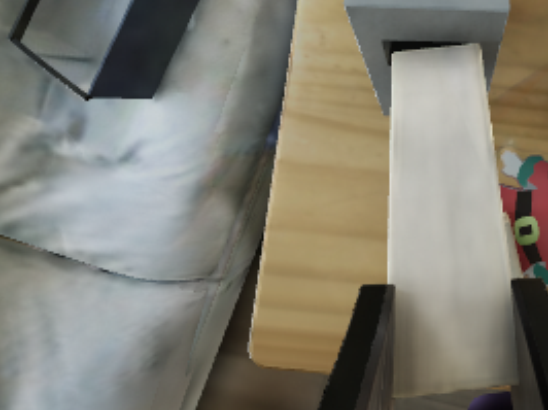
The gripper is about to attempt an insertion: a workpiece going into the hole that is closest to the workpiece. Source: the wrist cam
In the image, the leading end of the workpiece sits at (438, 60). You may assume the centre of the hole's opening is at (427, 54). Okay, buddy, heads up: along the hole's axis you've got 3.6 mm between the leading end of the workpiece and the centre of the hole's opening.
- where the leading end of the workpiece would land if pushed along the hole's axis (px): (439, 50)
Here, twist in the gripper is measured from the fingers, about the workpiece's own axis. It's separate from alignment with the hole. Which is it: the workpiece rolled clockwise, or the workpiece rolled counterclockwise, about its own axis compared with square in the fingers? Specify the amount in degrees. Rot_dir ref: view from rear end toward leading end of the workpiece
counterclockwise, 5.4°
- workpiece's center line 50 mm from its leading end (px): (449, 239)
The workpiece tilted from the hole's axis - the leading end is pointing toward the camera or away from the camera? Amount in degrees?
away, 4.0°
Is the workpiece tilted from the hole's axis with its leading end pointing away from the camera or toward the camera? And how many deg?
away, 4.0°
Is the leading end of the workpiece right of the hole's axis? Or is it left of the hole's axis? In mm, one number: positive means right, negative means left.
3.7
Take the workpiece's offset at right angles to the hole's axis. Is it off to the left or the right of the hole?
right
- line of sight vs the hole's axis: 59.3°
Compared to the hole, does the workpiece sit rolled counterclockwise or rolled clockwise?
counterclockwise
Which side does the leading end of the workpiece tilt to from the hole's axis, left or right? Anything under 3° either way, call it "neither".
left
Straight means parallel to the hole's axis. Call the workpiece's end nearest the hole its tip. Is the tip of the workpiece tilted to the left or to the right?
The tip is tilted to the left.
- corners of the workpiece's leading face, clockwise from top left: (391, 50), (480, 41), (480, 68), (401, 76)
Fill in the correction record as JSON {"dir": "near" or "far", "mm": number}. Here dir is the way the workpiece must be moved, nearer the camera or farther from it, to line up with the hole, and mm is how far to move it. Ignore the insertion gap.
{"dir": "far", "mm": 3.1}
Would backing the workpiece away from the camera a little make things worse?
No
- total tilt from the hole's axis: 6.1°
